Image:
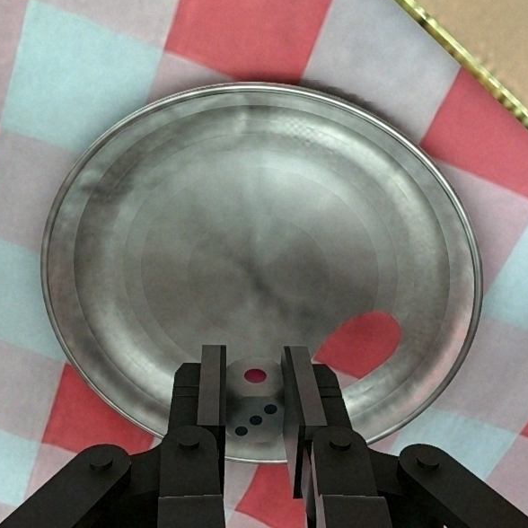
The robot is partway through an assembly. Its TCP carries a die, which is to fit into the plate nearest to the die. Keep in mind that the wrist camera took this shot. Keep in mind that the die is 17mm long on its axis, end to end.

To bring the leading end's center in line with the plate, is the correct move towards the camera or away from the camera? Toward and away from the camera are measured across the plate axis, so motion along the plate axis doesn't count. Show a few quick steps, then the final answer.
Leading end at [253, 379], plate at [254, 301]
Gap along the axis ≈ 21.4 mm
Pushed straight in, it lands at [259, 339]
Its miss has a component of 37.2 px away from the camera
Scale that way ≈ 2.67 px/mm
Offset = 37.2 / 2.67 = 13.9 mm
=> towards
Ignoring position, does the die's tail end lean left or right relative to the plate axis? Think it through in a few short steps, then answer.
Leading end at [253, 379]
10 mm back along its center line: [254, 403]
If it were straight, that would be at [250, 401]
The difference has a component of 5.0 px right
At about 3.55 px/mm, that's 5.0 / 3.55 = 1.4 mm
Its tail end leans asin(1.4 / 10) = 8° that way, so its leading end points left
=> right
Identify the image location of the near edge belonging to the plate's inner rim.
[288, 94]
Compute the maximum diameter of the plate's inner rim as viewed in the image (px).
422
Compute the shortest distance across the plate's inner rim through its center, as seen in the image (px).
363
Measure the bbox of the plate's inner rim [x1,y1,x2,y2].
[51, 93, 470, 459]
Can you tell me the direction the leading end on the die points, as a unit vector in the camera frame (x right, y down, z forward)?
[-0.04, -0.47, 0.88]
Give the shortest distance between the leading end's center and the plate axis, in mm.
14.4
